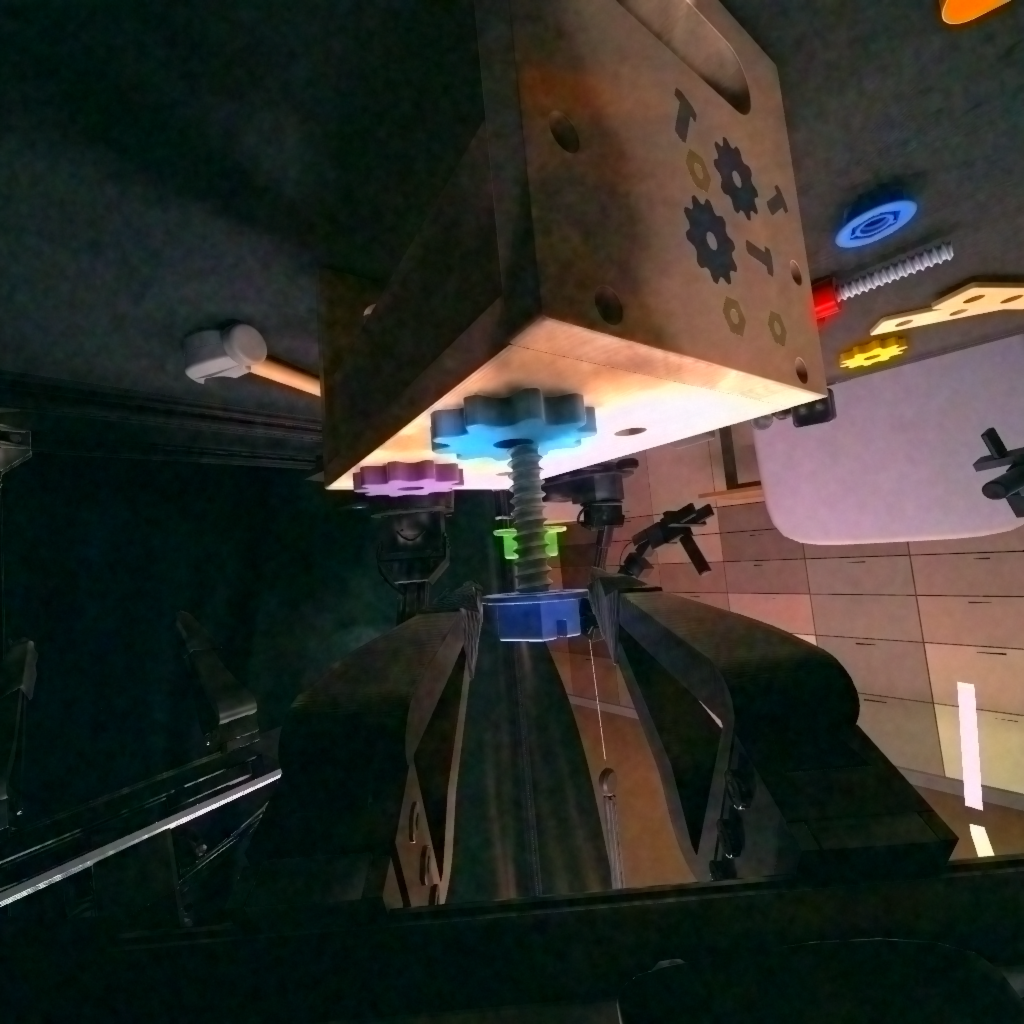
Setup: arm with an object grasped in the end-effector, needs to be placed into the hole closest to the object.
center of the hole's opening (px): (513, 443)
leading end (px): (522, 447)
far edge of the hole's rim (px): (513, 448)
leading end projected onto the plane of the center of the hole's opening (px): (522, 443)

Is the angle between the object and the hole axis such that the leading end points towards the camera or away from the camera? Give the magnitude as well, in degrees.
away, 4°

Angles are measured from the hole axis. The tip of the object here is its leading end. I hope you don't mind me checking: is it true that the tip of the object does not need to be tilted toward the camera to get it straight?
No
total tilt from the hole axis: 4°
